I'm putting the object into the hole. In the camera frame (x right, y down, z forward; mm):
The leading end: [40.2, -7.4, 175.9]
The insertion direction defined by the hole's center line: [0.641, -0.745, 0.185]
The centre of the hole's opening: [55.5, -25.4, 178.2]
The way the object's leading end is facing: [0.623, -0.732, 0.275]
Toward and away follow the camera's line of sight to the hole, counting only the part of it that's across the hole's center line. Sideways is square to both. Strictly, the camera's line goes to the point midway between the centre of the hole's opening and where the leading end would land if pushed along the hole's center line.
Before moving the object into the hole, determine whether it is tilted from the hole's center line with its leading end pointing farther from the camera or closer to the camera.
farther
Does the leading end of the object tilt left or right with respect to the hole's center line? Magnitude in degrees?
left, 1°
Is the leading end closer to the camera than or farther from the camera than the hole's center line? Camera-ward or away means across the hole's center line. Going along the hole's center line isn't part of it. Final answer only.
farther
